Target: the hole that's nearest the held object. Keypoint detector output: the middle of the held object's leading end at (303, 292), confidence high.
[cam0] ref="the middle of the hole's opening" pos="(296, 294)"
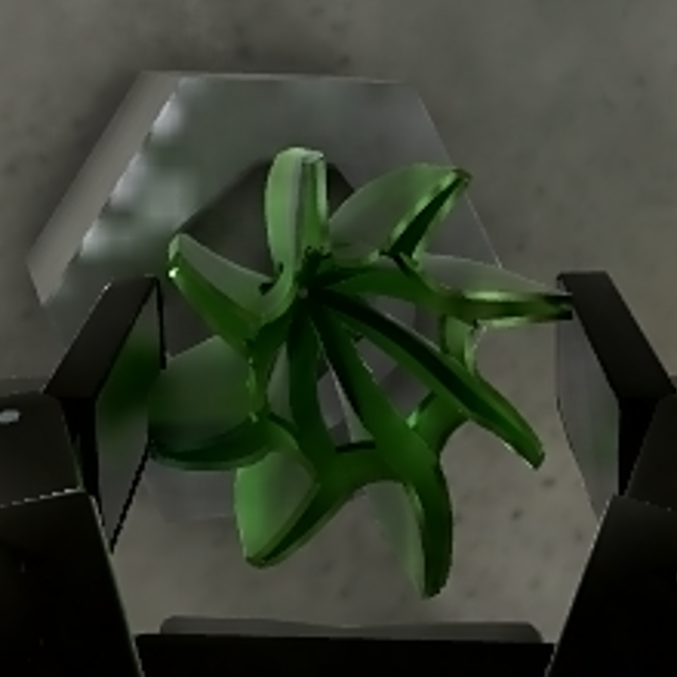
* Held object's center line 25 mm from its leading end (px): (331, 327)
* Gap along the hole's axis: 3.1 mm
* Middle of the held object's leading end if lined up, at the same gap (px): (302, 298)
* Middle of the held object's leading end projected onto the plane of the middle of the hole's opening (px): (297, 288)

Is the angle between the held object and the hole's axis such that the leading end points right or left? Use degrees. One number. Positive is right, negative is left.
+10

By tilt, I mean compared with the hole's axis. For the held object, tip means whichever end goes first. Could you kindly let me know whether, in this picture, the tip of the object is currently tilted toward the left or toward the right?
The tip is tilted toward the right.

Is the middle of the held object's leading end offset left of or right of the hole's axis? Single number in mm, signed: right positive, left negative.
+0.3

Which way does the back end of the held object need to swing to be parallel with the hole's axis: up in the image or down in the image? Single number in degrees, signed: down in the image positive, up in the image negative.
+2

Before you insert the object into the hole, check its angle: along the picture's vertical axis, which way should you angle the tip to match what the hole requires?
Up
